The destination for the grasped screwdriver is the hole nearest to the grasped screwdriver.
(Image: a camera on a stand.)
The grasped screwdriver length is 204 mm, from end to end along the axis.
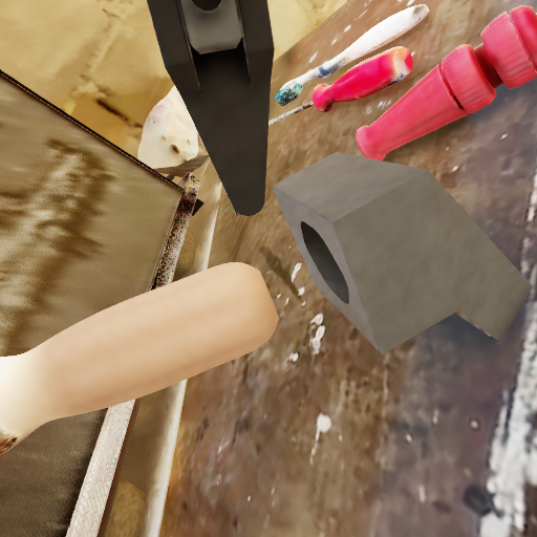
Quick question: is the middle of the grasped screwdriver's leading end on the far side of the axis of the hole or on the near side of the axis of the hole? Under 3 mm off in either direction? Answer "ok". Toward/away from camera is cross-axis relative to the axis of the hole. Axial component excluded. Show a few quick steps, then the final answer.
Leading end at [268, 294], hole at [324, 262]
Gap along the axis ≈ 22.6 mm
Pushed straight in, it lands at [324, 263]
Its miss has a component of 0.1 px to the far side
Scale that way ≈ 0.61 px/mm
Offset = 0.1 / 0.61 = 0.2 mm
Answer: ok

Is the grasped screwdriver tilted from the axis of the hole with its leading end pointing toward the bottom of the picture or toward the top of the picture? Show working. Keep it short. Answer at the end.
Leading end at [268, 294]
50 mm back along its center line: [131, 350]
If it were straight, that would be at [139, 366]
The difference has a component of 17.8 px toward the top of the picture
At about 2.96 px/mm, that's 17.8 / 2.96 = 6.0 mm
Its rear end leans asin(6.0 / 50) = 7° that way, so its leading end points toward the bottom of the picture
Answer: down

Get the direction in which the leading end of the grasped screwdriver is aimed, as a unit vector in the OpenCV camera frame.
[0.93, -0.37, 0.07]

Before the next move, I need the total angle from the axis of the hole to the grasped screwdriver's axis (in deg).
7
